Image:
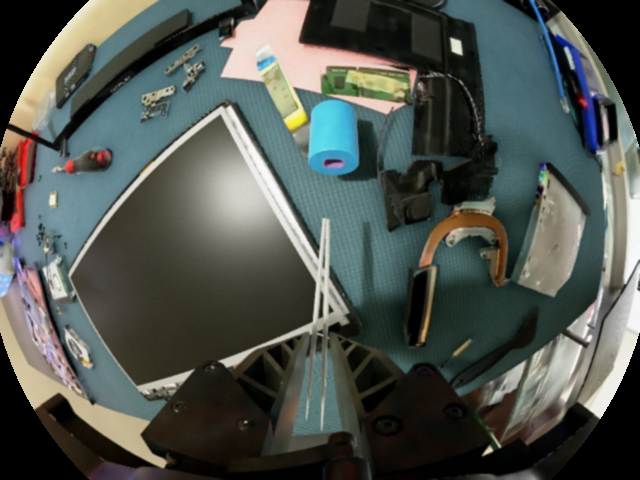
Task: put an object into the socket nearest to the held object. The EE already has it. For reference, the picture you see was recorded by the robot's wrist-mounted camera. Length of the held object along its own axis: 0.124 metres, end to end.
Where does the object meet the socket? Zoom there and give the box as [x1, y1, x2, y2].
[220, 110, 410, 300]
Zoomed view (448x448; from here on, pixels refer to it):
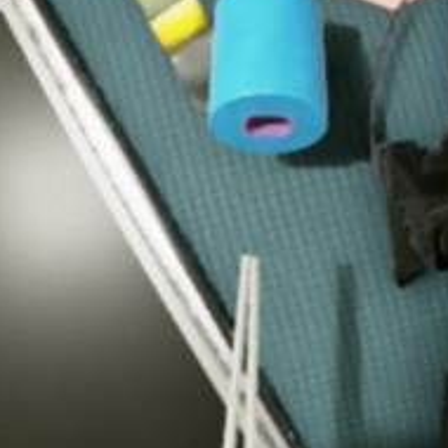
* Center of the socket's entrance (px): (268,126)
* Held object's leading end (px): (250,256)
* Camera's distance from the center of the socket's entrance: 13.1 cm
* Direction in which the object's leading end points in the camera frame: [0.05, -1.00, 0.08]
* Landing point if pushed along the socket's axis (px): (253,118)
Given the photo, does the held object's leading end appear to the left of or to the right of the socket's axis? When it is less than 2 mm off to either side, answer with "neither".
Left
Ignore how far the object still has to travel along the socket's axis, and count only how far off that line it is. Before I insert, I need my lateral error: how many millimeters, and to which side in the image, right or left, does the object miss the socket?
4 mm, left
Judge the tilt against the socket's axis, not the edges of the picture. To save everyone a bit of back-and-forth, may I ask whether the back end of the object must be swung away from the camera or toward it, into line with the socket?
Toward
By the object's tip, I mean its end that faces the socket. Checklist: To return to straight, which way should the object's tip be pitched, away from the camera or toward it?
The tip should be pitched 7° away from the camera.
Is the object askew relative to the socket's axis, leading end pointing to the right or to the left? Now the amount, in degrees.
2 degrees right
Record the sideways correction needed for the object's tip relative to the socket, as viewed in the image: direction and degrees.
Left, 2°
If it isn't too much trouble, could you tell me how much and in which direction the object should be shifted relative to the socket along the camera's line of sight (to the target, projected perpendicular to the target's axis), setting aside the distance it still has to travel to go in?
3 mm away from the camera
